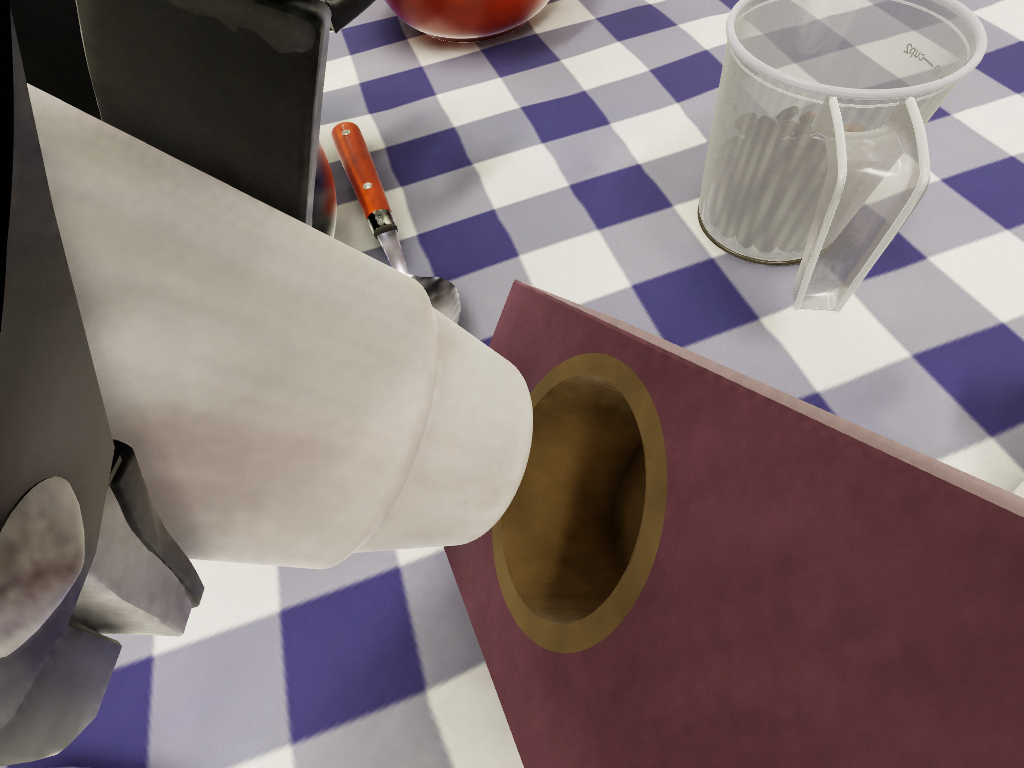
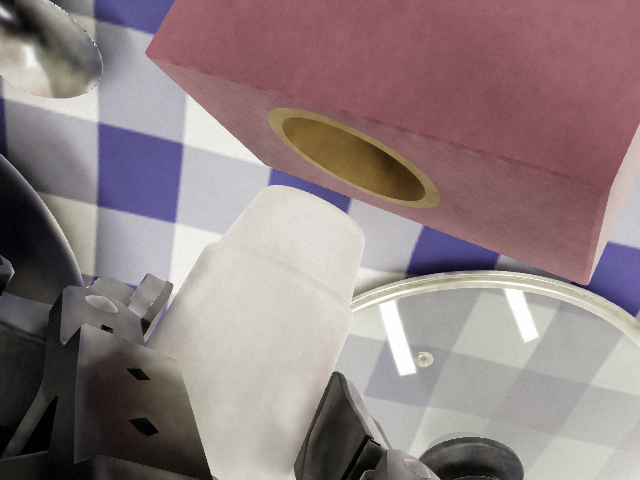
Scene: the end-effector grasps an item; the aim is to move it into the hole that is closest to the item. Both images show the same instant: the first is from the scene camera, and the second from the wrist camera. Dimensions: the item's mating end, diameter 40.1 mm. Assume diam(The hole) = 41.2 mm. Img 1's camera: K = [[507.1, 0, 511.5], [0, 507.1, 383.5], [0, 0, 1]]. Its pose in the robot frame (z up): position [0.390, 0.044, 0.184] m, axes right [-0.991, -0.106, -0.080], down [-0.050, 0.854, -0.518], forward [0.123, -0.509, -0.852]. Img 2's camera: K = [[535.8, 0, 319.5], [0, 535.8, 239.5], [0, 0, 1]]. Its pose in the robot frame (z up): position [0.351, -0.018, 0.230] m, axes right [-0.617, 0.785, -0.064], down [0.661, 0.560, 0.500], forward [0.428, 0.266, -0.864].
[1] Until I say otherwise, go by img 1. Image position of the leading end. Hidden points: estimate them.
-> (482, 450)
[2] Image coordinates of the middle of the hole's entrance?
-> (559, 491)
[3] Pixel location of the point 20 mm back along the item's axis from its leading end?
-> (360, 415)
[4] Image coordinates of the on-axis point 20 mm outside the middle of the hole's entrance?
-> (453, 471)
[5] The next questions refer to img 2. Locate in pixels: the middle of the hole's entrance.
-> (352, 162)
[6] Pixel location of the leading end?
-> (315, 211)
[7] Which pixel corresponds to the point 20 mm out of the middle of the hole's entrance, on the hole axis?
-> (317, 230)
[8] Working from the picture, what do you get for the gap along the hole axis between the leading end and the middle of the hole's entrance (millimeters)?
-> 16
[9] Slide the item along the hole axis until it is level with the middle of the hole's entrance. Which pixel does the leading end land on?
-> (345, 154)
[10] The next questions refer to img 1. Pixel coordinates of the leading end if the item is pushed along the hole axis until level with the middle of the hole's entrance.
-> (568, 468)
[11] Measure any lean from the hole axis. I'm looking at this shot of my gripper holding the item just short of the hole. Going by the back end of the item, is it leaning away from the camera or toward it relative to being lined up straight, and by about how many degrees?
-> Toward the camera, 6°
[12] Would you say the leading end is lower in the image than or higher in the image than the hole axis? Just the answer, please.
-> Higher
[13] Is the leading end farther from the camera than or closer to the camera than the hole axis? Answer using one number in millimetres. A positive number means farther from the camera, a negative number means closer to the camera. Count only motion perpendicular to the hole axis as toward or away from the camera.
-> -1
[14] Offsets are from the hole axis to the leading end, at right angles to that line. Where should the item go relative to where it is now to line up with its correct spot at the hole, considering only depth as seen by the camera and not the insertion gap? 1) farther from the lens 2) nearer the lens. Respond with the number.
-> 1
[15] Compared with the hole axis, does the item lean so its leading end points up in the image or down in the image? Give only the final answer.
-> Down
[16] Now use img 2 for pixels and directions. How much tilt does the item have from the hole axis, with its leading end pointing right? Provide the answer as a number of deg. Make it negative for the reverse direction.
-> -1
